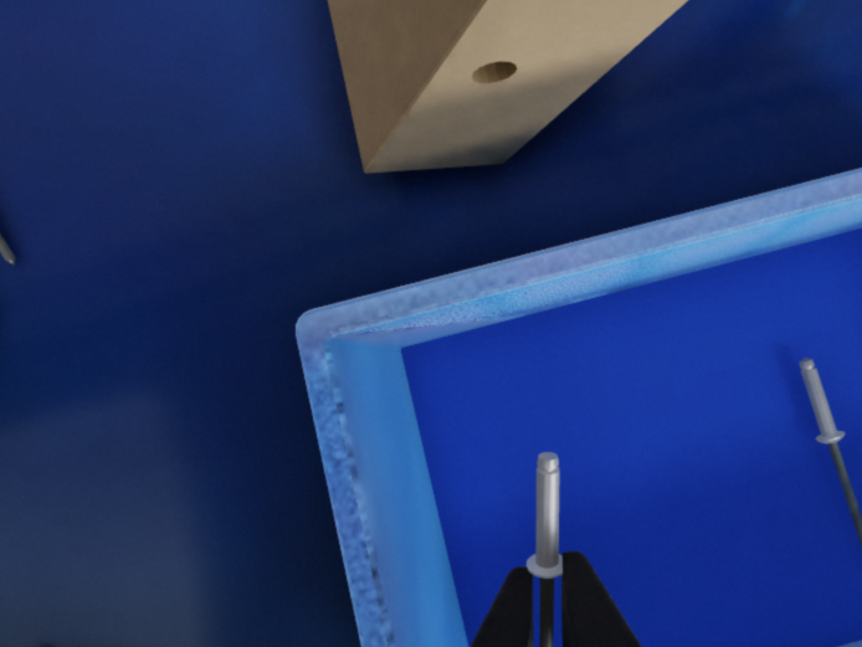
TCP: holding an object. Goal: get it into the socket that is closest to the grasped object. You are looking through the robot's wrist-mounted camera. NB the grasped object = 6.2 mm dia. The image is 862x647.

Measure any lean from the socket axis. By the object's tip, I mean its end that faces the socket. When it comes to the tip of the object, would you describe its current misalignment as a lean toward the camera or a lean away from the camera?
Toward
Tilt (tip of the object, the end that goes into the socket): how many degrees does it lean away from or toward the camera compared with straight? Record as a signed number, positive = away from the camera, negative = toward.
-19°
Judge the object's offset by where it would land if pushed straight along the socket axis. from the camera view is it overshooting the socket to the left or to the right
to the left
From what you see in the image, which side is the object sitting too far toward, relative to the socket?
The left
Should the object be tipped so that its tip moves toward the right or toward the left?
Its tip should move toward the left.
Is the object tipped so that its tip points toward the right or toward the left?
Its tip points toward the right.
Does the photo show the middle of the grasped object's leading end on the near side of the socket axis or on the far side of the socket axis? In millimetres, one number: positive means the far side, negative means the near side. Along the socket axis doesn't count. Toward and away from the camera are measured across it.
-7.6
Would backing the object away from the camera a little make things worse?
No
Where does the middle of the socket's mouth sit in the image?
(494, 72)
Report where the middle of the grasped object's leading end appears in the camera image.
(548, 452)
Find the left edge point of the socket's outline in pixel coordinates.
(471, 77)
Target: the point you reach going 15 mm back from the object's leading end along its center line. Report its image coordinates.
(547, 549)
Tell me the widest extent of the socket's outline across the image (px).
46
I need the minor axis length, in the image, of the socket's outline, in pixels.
19
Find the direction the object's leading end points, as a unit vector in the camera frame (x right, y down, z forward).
[0.01, -0.98, -0.17]
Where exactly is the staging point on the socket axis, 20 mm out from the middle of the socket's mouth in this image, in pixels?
(522, 188)
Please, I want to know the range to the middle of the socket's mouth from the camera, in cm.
12.2 cm
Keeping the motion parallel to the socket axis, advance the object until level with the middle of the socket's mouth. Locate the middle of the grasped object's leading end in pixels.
(455, 60)
